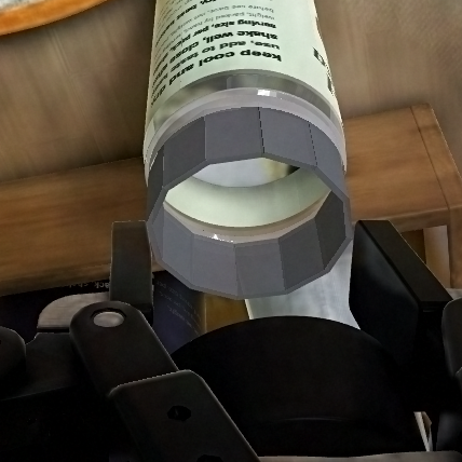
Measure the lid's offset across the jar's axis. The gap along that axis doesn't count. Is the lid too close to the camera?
No.

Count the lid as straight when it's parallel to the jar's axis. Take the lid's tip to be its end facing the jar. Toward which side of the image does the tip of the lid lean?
Left

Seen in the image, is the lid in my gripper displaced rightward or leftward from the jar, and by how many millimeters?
Rightward, 0.8 mm

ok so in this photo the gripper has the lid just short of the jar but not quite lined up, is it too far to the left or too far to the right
too far to the right
